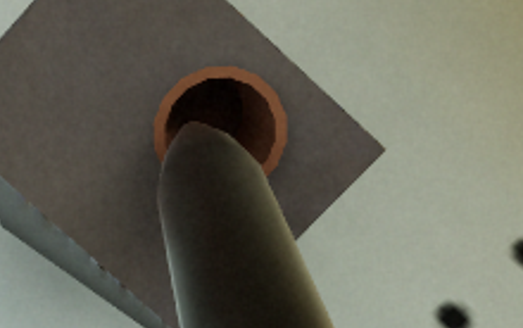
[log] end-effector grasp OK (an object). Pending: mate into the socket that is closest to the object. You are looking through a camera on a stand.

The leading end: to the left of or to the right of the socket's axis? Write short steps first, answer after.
Leading end at (193, 133), socket at (220, 132)
Gap along the axis ≈ 2.8 mm
Pushed straight in, it lands at (190, 130)
Its miss has a component of 30.0 px to the left
Scale that way ≈ 8.4 px/mm
Offset = 30.0 / 8.4 = 3.6 mm
Final answer: left

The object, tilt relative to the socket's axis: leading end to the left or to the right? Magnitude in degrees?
right, 1°

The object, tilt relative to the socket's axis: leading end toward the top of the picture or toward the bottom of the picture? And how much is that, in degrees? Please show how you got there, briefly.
Leading end at (193, 133)
30 mm back along its center line: (229, 245)
If it were straight, that would be at (239, 178)
The difference has a component of 67.8 px toward the bottom of the picture
At about 10.82 px/mm, that's 67.8 / 10.82 = 6.3 mm
Its rear end leans asin(6.3 / 30) = 12° that way, so its leading end points toward the top of the picture
Final answer: up, 12°
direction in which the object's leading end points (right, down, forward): [0.06, -0.39, 0.92]
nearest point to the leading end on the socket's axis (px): (223, 135)
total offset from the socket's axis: 3.6 mm
